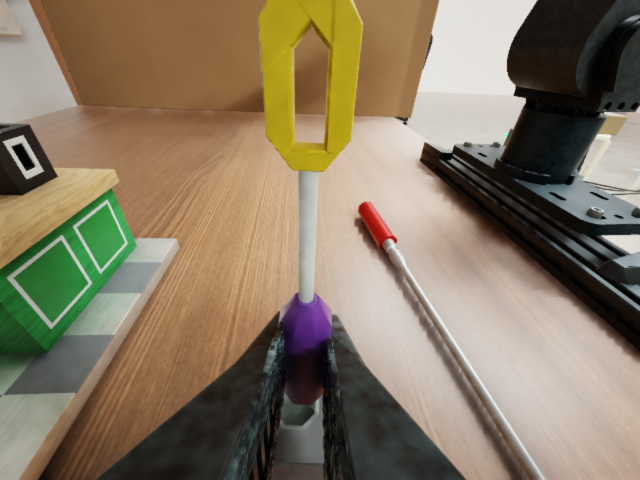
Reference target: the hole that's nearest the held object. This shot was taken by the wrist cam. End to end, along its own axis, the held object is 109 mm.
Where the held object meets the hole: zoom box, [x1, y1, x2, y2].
[170, 250, 400, 480]
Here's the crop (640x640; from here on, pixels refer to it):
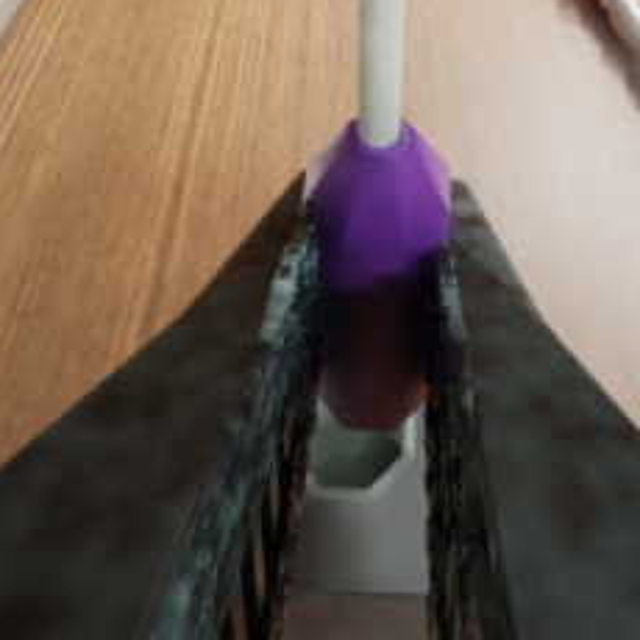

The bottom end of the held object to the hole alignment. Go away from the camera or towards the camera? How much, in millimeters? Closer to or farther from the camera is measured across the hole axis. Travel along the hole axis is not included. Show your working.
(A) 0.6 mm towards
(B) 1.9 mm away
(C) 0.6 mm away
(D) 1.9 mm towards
Lower end at (373, 377), hole at (350, 424)
Gap along the axis ≈ 17.9 mm
Pushed straight in, it lands at (372, 437)
Its miss has a component of 14.1 px towards the camera
Scale that way ≈ 7.37 px/mm
Offset = 14.1 / 7.37 = 1.9 mm
Answer: B

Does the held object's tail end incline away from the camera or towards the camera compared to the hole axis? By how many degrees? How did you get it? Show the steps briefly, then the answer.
If it were straight, the held object would be seen about 26° from end-on
It's seen about 27° from end-on
Its tail end leans 27 - 26 = 1° away from the camera, so its lower end points towards the camera
Answer: away, 1 degree

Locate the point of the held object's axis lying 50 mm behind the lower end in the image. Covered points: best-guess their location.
(379, 101)

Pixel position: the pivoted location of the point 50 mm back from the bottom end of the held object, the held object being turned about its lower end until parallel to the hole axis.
(380, 110)
